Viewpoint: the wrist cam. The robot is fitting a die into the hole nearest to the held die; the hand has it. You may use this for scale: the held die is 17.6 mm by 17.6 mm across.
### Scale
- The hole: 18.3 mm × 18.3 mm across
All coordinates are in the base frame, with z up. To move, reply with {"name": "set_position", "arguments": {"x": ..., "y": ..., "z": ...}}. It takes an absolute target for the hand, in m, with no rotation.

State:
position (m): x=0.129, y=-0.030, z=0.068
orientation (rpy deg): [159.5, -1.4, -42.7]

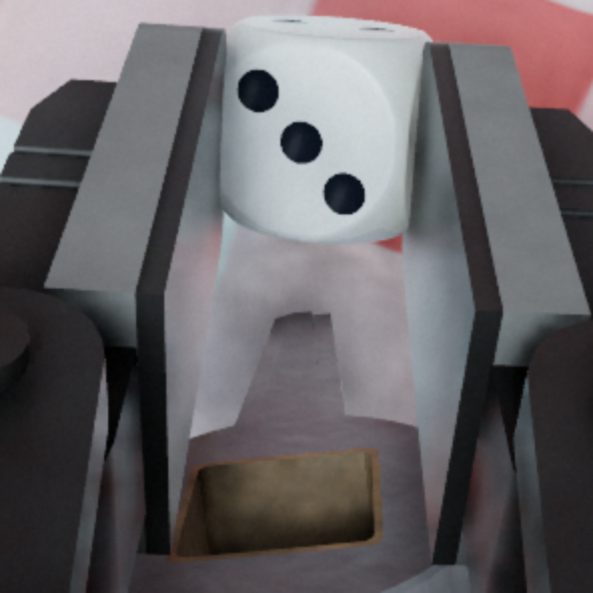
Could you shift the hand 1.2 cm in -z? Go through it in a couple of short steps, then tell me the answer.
Now at x=0.129, y=-0.030, z=0.068
Move by x=0.000, y=0.000, z=-0.012
x: 0.129 + 0.000 = 0.129
y: -0.030 + 0.000 = -0.030
z: 0.068 - 0.012 = 0.056
Final answer: {"name": "set_position", "arguments": {"x": 0.129, "y": -0.030, "z": 0.056}}
